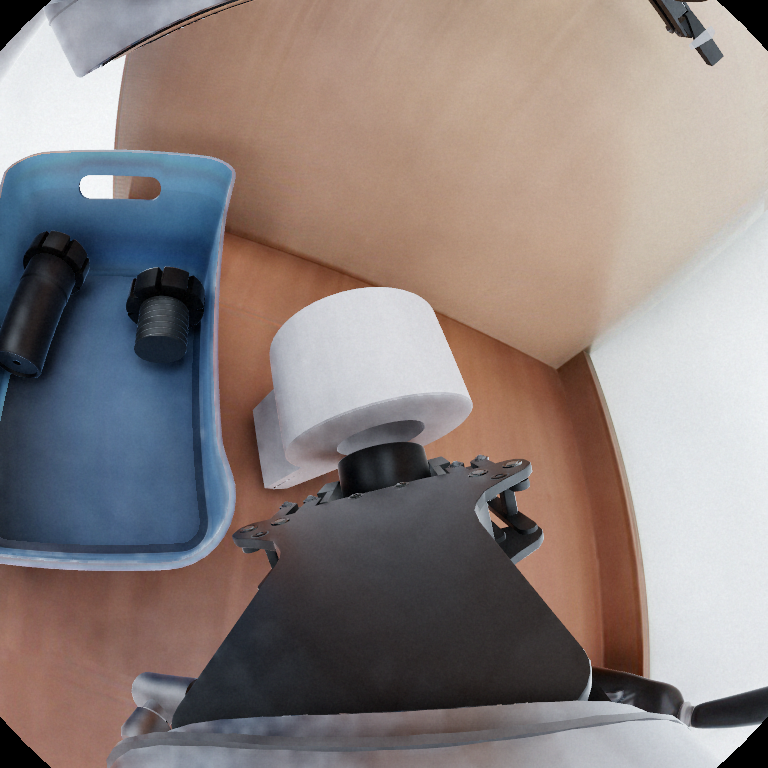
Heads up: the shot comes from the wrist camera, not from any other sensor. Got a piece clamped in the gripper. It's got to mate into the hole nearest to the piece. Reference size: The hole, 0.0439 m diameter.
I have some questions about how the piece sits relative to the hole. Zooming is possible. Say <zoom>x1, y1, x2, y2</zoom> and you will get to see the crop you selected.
<zoom>290, 370, 450, 530</zoom>
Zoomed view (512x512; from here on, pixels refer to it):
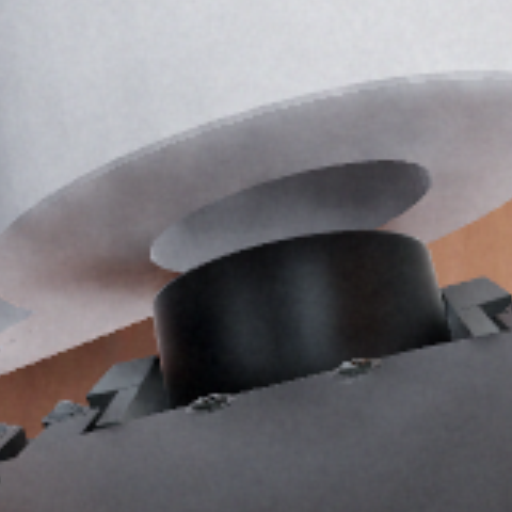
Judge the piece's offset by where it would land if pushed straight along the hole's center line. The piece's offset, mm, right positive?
-2.8 mm
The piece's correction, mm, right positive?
2.8 mm
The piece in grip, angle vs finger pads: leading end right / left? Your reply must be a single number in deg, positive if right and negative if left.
0
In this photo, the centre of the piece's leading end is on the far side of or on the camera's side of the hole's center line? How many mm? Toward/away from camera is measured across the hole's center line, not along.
5.0 mm to the far side
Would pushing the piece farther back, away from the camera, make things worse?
Yes
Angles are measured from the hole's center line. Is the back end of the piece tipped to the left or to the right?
left
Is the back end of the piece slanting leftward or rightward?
It slants leftward.
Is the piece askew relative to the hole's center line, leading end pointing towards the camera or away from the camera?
away
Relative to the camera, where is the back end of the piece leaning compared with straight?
Toward the camera
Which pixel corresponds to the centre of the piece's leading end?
(291, 282)
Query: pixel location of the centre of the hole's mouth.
(292, 221)
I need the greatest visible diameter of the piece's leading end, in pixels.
282
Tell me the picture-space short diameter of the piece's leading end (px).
83
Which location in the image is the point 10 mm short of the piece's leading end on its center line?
(304, 344)
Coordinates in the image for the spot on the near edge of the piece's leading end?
(277, 238)
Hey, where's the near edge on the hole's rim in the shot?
(281, 177)
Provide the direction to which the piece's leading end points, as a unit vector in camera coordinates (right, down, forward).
[-0.20, -0.85, 0.48]
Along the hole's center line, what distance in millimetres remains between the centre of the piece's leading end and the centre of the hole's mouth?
7.8 mm
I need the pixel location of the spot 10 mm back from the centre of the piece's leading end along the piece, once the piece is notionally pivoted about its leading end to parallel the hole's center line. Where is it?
(308, 344)
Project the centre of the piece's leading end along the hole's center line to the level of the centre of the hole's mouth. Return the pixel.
(277, 235)
